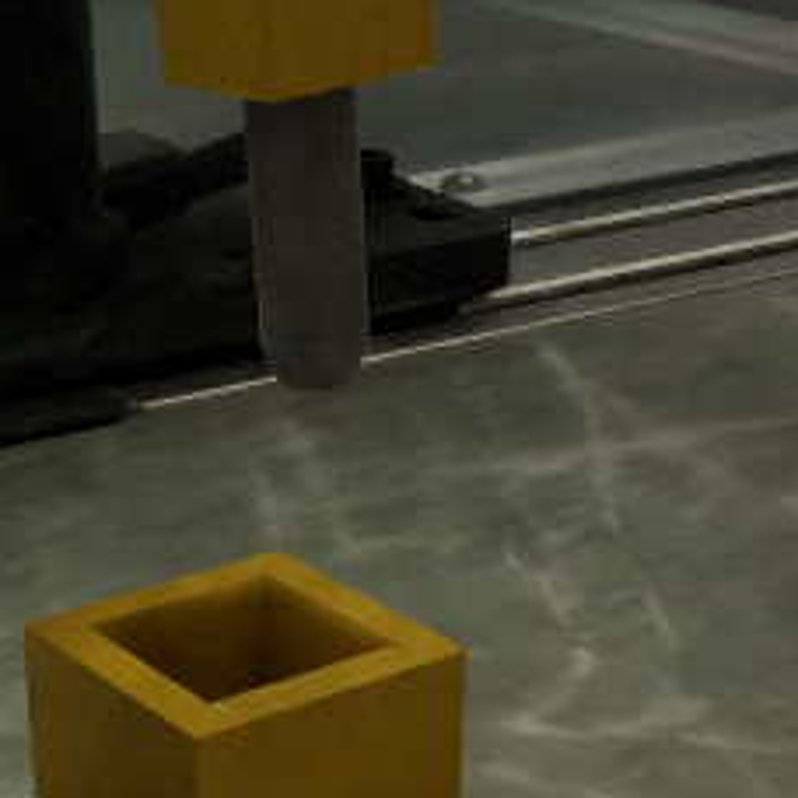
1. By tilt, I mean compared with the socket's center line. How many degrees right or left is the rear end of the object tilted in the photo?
3.6° left.
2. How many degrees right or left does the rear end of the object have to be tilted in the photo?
3.6° right.
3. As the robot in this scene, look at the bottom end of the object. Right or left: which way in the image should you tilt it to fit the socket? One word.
left
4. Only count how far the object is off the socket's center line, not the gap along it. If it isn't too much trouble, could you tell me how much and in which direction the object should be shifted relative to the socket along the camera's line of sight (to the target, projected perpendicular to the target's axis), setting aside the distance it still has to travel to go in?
2.4 mm away from the camera
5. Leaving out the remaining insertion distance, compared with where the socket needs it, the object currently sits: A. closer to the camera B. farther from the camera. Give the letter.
A
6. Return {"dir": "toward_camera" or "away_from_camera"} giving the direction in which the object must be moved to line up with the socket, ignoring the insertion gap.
{"dir": "away_from_camera"}
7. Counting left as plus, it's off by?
-6.2 mm
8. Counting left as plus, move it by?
6.2 mm
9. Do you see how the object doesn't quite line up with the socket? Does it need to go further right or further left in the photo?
It needs to go further left.
